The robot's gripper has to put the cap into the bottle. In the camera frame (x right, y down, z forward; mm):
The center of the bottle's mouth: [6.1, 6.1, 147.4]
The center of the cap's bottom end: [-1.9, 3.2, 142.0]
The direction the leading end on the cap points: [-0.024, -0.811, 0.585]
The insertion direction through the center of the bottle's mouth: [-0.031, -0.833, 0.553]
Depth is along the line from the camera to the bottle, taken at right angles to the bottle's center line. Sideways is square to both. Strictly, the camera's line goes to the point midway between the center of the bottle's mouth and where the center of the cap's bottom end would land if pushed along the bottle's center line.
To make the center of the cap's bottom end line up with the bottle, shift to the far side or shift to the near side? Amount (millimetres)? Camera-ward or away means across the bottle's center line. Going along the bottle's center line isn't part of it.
Far side, 6.4 mm

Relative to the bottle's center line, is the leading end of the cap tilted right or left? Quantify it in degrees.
Right, 0.3 degrees

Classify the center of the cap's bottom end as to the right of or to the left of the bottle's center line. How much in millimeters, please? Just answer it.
Left, 7.8 mm

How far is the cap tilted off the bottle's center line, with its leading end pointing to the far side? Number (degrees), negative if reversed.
+2.3
